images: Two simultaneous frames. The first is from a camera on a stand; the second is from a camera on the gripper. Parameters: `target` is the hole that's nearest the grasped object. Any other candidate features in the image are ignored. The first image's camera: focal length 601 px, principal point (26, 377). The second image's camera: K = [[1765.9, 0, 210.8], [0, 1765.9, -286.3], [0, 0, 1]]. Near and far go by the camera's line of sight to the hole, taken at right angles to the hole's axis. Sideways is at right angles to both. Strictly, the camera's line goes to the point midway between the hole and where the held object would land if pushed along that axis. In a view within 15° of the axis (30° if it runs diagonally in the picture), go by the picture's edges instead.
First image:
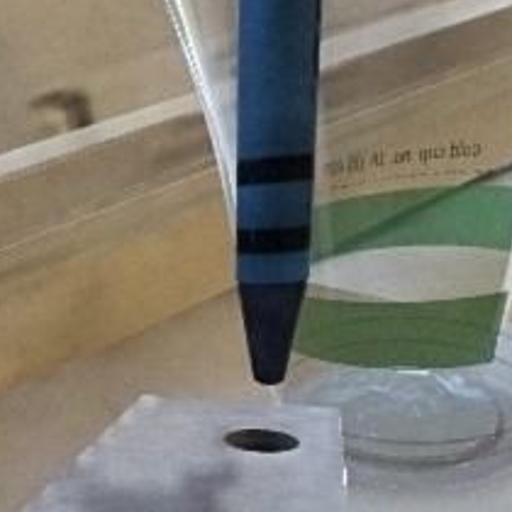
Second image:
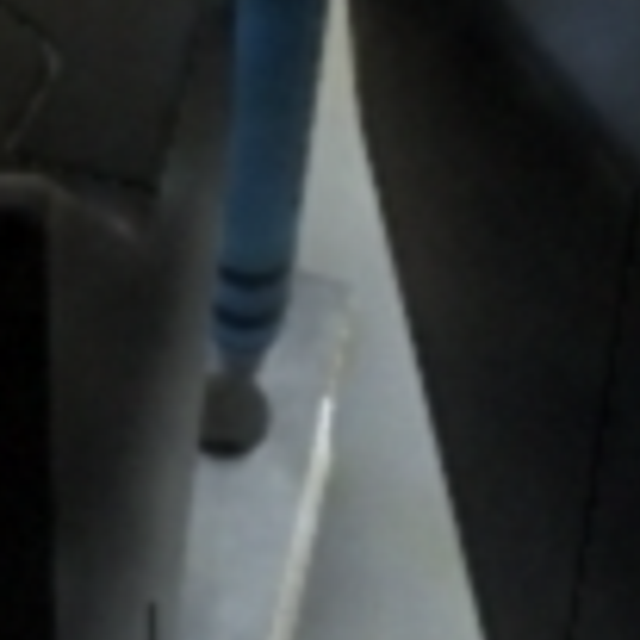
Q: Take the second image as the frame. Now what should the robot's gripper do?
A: Tilt the grasped object's back end 5° away from the camera, pivoting on its leading end. Move the grasped object 1 mm left and 1 mm toward the camera. Then slide it straight in.
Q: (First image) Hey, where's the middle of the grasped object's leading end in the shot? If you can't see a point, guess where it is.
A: (268, 381)
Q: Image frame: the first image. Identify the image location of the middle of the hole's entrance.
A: (260, 440)
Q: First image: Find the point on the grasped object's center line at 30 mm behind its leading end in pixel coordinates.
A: (276, 112)
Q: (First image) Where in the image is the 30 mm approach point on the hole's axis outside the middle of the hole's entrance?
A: (270, 183)
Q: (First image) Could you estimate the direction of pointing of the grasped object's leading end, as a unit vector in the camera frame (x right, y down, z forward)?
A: [0.09, 0.95, 0.29]
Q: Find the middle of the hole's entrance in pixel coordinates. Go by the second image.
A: (225, 414)
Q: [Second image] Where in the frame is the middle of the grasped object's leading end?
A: (238, 368)
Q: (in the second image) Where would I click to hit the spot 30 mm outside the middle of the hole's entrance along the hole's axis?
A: (247, 233)
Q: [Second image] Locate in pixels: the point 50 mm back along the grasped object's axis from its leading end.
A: (267, 58)
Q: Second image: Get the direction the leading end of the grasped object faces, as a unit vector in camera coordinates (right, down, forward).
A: [-0.03, 0.71, 0.70]
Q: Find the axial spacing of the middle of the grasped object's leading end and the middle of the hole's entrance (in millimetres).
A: 7 mm
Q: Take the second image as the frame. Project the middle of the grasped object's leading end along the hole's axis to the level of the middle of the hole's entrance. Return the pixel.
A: (233, 408)
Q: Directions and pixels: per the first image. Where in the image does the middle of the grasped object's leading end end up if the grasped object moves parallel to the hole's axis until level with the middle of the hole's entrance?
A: (266, 438)
